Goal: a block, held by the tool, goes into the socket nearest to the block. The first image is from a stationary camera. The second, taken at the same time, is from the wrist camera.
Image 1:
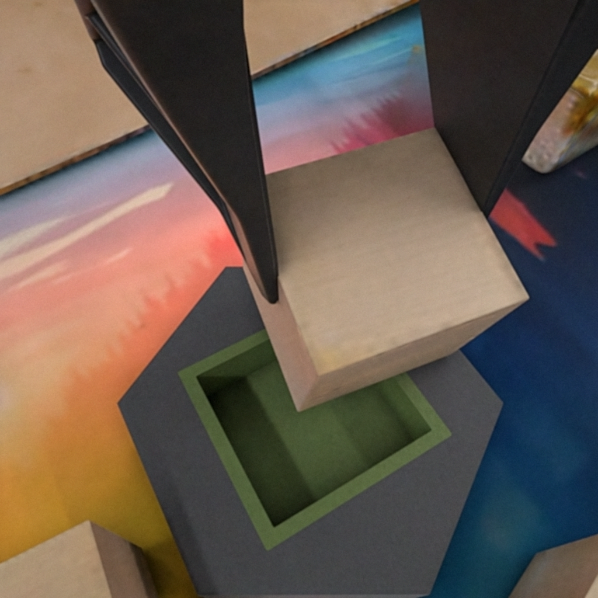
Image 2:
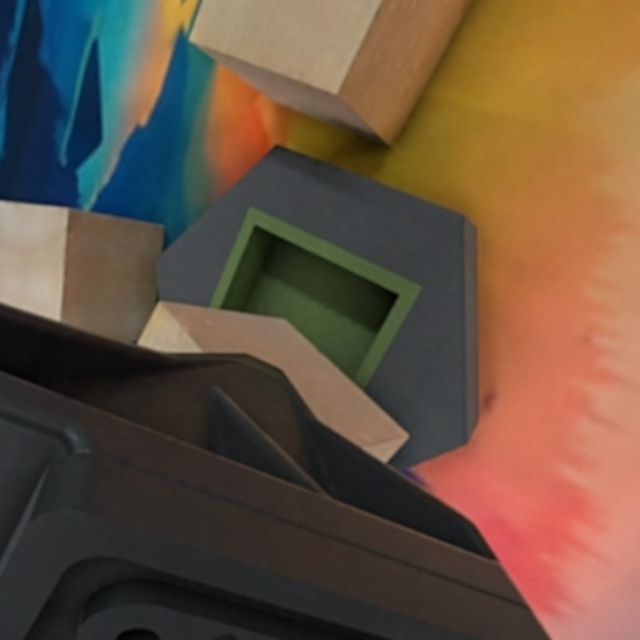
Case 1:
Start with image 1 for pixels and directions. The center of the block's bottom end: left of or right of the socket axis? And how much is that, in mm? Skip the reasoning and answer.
8.3 mm right
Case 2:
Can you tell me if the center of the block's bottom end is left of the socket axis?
No
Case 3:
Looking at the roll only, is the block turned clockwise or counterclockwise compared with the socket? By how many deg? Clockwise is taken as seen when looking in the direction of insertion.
9° clockwise
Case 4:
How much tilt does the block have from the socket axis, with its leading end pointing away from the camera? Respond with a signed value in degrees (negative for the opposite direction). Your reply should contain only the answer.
11
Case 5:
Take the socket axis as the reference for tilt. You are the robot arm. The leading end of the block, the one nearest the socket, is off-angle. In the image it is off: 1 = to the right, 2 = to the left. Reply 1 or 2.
2
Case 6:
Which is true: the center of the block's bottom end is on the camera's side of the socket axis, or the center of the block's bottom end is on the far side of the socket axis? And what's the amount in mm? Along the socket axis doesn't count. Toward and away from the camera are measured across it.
34.4 mm to the far side
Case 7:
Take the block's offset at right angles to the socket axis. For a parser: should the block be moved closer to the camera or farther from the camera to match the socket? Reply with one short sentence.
It should be moved closer to the camera.
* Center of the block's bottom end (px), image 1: (346, 310)
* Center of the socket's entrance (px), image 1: (310, 402)
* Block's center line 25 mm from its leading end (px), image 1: (359, 284)
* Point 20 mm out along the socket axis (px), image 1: (312, 379)
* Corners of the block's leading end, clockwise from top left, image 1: (242, 267), (387, 221), (451, 353), (297, 412)
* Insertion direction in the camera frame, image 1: [-0.01, 0.53, 0.85]
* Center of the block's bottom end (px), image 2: (290, 437)
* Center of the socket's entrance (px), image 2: (283, 335)
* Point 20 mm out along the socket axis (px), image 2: (256, 339)
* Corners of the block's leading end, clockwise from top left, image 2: (285, 319), (410, 436), (296, 561), (206, 438)
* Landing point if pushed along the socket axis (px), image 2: (300, 432)
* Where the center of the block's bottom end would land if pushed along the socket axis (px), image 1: (344, 320)
